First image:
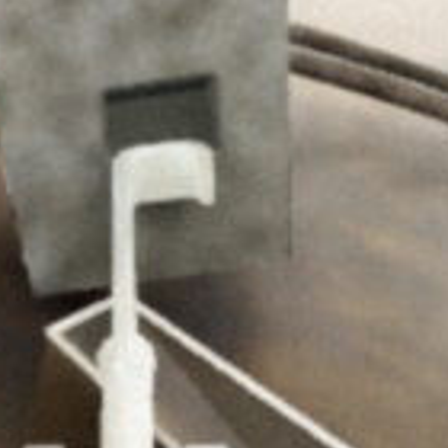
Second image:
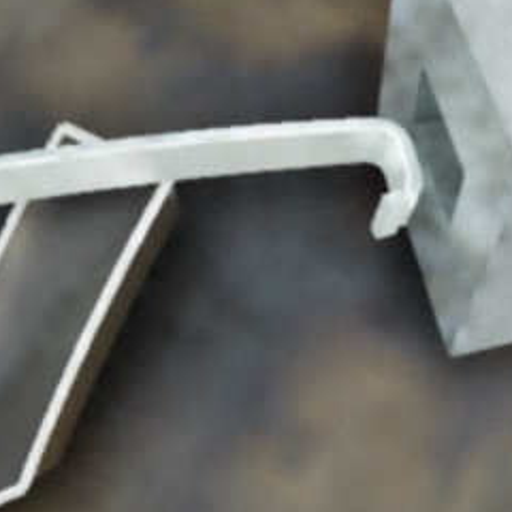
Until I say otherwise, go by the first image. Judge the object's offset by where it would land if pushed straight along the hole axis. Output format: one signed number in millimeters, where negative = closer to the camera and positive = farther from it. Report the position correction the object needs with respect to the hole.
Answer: -6.5
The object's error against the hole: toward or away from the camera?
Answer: Away
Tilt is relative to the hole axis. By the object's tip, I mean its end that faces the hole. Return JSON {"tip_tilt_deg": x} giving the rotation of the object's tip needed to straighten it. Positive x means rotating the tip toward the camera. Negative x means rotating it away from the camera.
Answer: {"tip_tilt_deg": 8}
